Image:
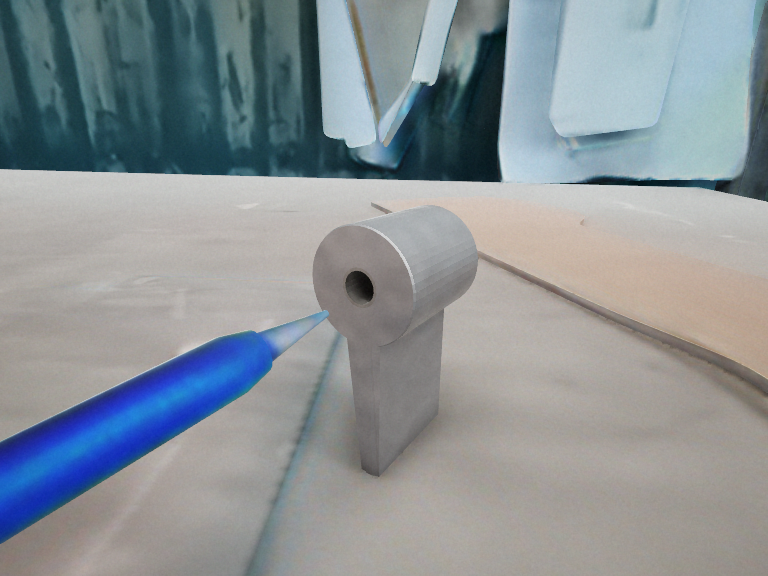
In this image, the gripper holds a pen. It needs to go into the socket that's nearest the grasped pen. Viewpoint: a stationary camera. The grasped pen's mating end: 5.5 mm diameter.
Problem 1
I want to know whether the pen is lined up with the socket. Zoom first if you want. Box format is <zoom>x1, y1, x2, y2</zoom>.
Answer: <zoom>210, 230, 420, 440</zoom>
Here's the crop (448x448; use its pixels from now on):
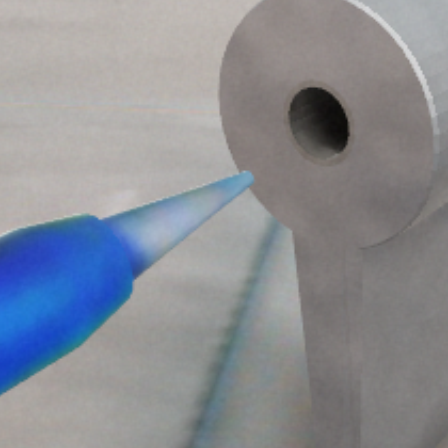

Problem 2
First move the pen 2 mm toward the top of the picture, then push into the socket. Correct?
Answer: Not yet. Swing the pen's back end 2.6 degrees toward the top of the picture and 6.5 degrees to the near side, pivoting on its leading end. Then make that move, and slide it straight in.

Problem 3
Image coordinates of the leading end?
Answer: (248, 177)

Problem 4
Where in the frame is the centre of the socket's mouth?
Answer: (318, 123)

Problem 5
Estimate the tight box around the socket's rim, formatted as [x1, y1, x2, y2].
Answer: [288, 87, 349, 159]

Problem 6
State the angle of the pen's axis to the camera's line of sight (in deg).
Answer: 53.0 degrees

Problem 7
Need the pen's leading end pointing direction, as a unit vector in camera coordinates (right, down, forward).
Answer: [0.62, -0.35, 0.71]

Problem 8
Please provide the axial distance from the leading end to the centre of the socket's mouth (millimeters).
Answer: 12 mm

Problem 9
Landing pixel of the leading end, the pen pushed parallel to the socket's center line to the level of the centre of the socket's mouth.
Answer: (320, 143)

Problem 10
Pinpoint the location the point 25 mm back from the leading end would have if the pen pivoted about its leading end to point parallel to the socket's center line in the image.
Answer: (46, 274)

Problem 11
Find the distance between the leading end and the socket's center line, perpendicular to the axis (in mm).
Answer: 2 mm
